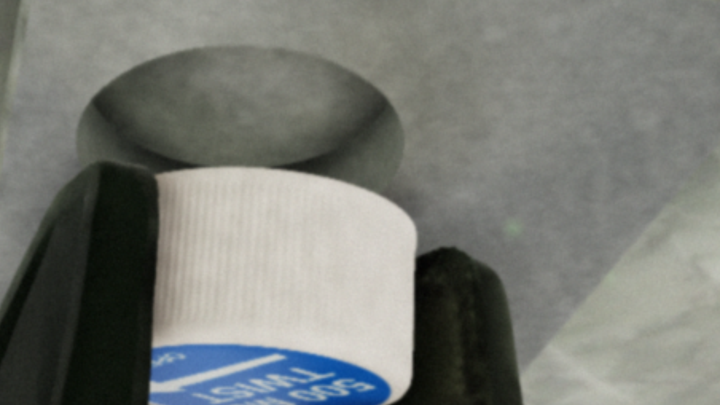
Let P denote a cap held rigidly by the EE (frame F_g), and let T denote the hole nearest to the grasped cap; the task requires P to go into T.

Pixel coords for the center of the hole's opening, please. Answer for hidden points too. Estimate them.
(239,150)
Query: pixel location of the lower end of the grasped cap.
(255,228)
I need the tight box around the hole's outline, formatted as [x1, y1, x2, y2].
[77, 44, 404, 238]
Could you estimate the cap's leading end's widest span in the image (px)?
319 px
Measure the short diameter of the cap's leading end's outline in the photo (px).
112 px
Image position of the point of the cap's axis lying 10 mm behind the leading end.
(249,332)
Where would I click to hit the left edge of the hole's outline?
(76,150)
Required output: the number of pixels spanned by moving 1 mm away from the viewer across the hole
6.2
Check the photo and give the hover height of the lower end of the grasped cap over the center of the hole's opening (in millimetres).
7 mm
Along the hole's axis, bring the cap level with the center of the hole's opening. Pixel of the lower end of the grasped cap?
(255,167)
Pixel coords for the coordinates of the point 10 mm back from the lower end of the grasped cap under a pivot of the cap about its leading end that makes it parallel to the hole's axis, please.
(256,323)
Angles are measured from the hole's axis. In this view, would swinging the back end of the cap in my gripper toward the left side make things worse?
Yes
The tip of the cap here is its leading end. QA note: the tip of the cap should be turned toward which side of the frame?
Left
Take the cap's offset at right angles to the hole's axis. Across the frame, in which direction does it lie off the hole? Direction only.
right
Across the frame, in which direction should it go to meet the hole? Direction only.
left
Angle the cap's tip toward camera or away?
away
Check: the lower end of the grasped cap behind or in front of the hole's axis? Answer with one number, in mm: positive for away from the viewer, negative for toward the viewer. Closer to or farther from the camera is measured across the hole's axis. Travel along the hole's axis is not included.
3
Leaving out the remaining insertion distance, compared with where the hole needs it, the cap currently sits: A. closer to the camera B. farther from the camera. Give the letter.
B
